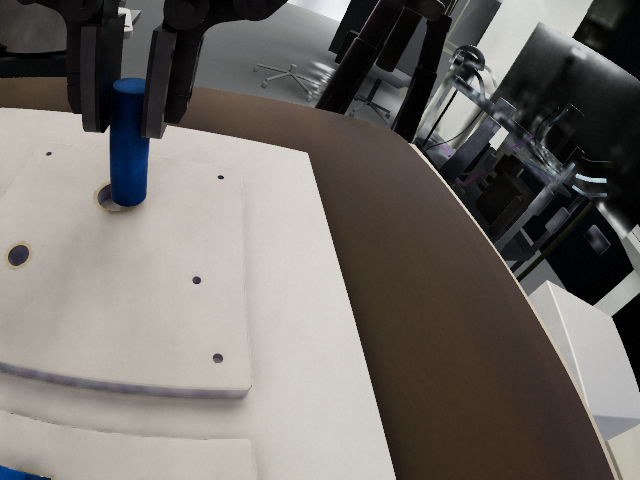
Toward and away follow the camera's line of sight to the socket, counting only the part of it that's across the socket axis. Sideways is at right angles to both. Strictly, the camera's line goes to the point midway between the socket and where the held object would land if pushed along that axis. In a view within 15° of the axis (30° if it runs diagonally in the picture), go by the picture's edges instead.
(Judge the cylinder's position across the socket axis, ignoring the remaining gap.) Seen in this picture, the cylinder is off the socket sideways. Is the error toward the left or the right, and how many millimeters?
Toward the right, 5 mm

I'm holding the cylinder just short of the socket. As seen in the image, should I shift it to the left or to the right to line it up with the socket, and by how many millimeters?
To the left, 5 mm

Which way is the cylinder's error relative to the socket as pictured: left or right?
Right
